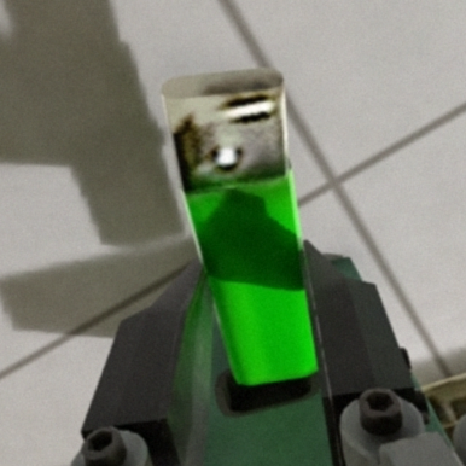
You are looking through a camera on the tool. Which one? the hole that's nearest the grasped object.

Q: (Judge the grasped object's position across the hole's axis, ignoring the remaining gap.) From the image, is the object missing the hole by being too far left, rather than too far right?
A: No
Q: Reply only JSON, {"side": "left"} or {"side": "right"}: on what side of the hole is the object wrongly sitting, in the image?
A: {"side": "right"}
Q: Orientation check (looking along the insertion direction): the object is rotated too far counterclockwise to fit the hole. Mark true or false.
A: False
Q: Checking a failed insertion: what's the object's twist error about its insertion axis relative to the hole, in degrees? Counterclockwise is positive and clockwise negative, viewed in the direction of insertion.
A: -7°
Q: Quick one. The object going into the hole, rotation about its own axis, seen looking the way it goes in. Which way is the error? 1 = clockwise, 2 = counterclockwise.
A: 1
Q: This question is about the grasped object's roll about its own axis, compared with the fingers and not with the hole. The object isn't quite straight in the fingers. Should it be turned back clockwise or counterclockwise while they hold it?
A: It should be turned back clockwise, 3 degrees.
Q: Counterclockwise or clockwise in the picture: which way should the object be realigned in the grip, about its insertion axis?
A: clockwise
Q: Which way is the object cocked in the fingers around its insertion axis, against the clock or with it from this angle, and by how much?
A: Against the clock, 3°
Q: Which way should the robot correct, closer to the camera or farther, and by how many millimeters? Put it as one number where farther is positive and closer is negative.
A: +3 mm
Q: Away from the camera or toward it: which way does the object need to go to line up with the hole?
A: away
